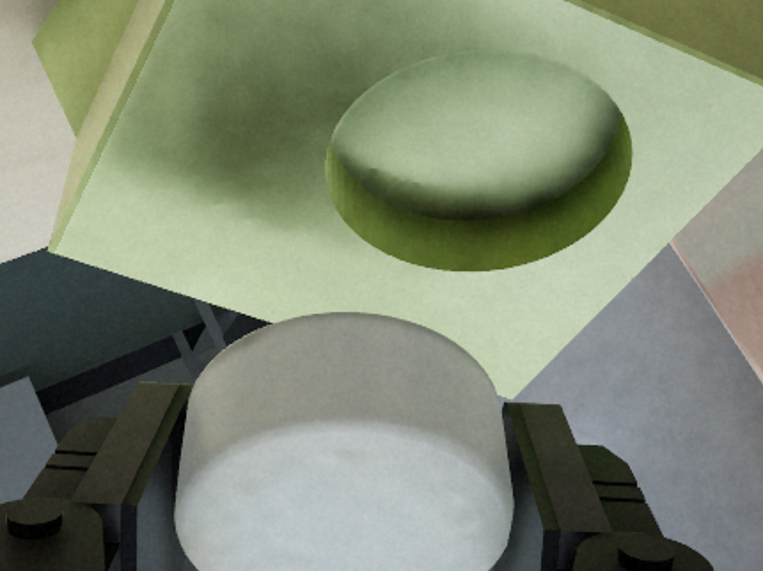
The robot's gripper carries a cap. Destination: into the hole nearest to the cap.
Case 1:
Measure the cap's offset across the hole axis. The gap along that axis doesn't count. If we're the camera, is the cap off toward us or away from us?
away from us
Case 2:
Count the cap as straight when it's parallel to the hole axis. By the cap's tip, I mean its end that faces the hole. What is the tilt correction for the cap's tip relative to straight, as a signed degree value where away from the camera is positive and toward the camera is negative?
-5°
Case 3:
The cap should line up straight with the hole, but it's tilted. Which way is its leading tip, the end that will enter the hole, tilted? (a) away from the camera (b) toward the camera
a
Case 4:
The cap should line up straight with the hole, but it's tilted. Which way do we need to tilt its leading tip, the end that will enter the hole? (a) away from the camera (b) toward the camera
b
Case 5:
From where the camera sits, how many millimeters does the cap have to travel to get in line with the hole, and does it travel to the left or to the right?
18.1 mm, to the right
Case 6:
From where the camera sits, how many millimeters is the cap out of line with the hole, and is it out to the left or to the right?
18.1 mm, to the left
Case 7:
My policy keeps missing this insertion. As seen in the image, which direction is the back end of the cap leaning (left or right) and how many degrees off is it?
Right, 2 degrees
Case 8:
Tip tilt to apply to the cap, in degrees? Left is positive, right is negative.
-2°
